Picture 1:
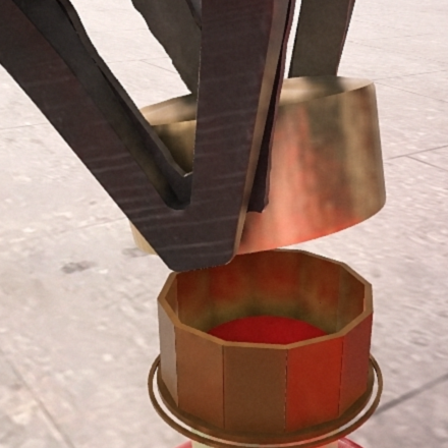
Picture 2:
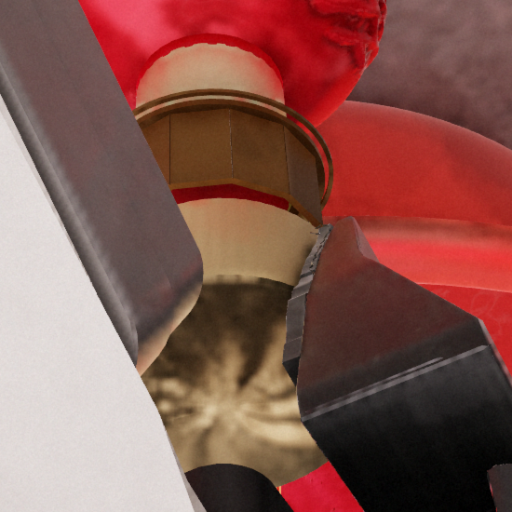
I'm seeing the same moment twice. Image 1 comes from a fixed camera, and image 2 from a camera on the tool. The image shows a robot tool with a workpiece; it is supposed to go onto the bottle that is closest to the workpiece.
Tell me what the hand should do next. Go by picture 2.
Swing the workpiece's back end 14 degrees away from the camera, pivoting on its leading end. Shift the workpiece 2.4 mm away from the camera. Then push it straight on.
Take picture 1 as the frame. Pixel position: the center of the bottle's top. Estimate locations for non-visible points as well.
(267, 290)
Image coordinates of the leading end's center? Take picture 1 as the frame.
(261, 218)
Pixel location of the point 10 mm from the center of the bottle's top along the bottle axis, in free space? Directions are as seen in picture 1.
(268, 243)
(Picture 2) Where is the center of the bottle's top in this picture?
(216, 256)
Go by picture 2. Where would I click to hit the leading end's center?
(222, 309)
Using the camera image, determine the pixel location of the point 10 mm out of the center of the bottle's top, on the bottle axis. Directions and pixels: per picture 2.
(217, 298)
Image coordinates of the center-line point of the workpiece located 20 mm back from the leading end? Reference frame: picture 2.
(224, 386)
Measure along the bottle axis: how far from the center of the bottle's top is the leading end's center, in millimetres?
14.3 mm
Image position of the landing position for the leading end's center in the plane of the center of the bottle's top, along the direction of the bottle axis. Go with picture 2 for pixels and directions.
(220, 248)
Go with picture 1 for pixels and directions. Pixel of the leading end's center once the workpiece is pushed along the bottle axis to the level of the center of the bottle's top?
(261, 285)
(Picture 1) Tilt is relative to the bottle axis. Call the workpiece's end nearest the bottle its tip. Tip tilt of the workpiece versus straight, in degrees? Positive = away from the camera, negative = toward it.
-9°
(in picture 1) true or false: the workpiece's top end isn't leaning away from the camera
false
